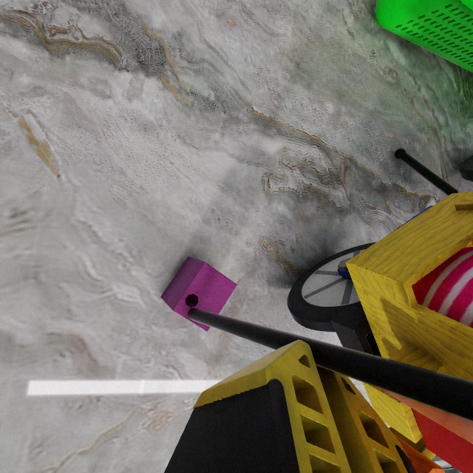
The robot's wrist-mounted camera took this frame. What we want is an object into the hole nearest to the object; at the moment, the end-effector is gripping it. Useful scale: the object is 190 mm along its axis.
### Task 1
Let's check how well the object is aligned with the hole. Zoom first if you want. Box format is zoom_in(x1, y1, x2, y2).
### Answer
zoom_in(140, 270, 240, 370)
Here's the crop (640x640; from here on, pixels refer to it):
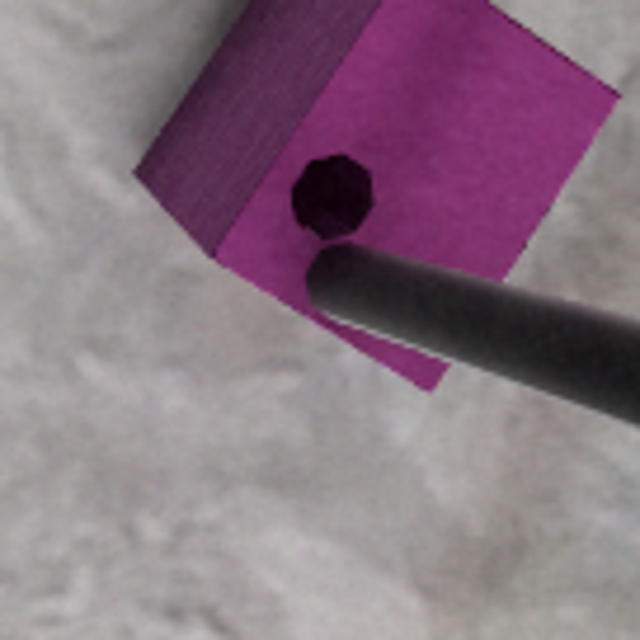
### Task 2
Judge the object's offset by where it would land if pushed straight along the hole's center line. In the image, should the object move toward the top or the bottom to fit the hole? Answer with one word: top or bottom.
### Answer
top
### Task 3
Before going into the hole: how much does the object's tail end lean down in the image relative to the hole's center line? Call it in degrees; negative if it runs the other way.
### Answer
-7
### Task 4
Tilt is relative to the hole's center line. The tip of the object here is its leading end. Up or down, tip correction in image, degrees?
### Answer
Up 7°
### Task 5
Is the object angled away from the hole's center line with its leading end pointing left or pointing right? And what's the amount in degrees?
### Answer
left, 4 degrees
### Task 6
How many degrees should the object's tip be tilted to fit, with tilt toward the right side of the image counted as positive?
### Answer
4°
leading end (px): (334, 278)
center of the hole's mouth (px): (332, 197)
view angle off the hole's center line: 19 degrees
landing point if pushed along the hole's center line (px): (327, 272)
